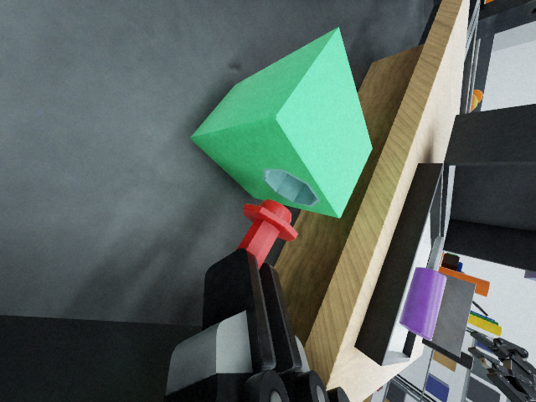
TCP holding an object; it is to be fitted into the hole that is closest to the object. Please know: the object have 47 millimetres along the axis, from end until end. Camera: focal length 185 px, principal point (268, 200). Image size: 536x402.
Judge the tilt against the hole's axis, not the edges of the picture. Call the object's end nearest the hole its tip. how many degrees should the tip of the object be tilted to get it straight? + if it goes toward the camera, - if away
+3°

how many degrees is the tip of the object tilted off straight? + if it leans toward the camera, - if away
-3°

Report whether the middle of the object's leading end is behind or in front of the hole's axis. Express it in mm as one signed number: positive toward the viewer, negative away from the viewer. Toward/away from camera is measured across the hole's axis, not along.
2.8

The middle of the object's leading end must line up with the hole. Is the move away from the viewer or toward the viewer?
away
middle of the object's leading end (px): (277, 208)
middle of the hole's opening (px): (289, 188)
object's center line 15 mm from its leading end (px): (262, 233)
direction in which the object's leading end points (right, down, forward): [0.49, -0.80, 0.34]
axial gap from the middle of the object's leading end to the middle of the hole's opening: 13.5 mm
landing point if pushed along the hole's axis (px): (290, 187)
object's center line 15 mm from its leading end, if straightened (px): (262, 233)
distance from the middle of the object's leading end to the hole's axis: 2.8 mm
